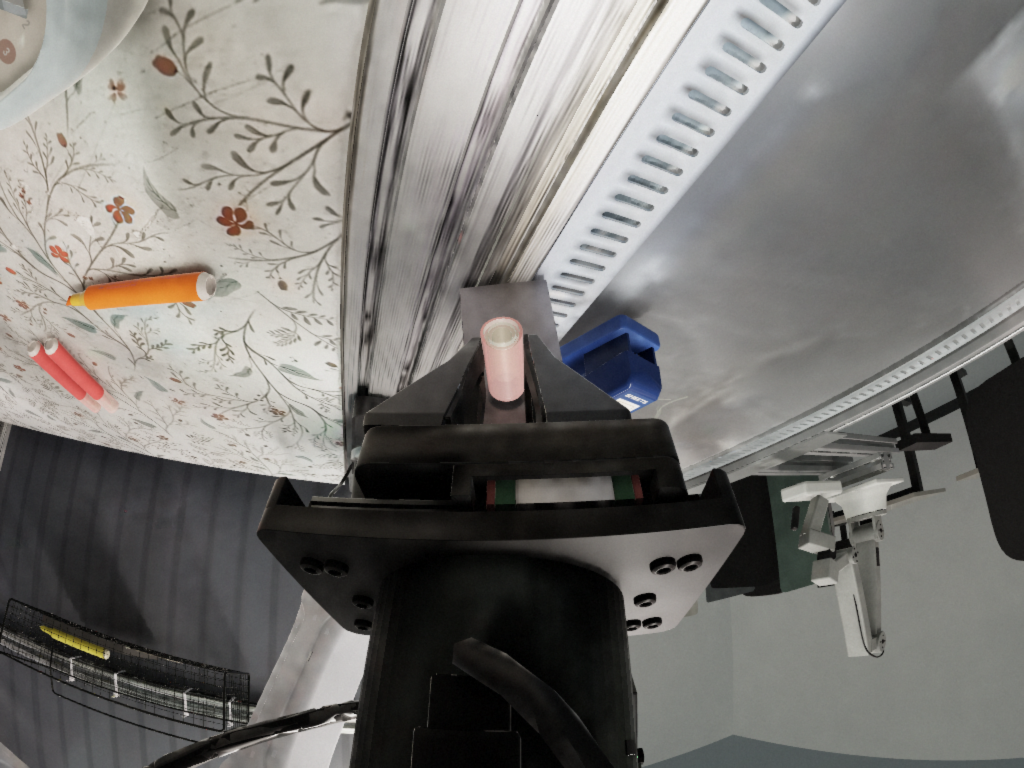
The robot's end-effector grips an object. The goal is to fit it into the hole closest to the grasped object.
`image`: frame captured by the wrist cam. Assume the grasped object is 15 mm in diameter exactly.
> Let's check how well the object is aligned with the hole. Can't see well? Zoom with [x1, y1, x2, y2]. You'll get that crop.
[430, 300, 570, 440]
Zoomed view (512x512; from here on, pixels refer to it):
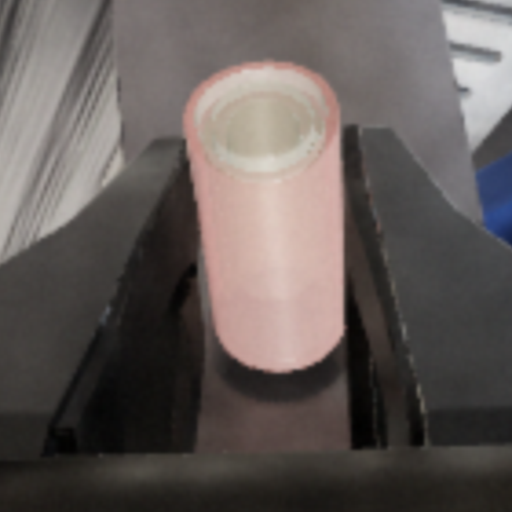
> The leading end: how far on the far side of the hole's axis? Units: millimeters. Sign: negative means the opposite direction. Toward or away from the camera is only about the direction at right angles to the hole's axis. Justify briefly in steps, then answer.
Leading end at (280, 314), hole at (280, 334)
Gap along the axis ≈ 4.9 mm
Pushed straight in, it lands at (281, 332)
Its miss has a component of 1.7 px away from the camera
Scale that way ≈ 7.97 px/mm
Offset = 1.7 / 7.97 = 0.2 mm
=> 0.2
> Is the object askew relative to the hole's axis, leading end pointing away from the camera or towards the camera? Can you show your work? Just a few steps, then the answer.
Leading end at (280, 314)
30 mm back along its center line: (264, 150)
If it were straight, that would be at (273, 181)
The difference has a component of 33.0 px away from the camera
At about 8.98 px/mm, that's 33.0 / 8.98 = 3.7 mm
Its back end leans asin(3.7 / 30) = 7° that way, so its leading end points towards the camera
=> Towards
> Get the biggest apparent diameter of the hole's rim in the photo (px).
150
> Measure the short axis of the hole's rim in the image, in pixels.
136
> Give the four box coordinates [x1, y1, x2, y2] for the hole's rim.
[205, 267, 354, 403]
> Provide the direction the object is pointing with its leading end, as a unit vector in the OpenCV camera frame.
[0.04, 0.53, 0.85]
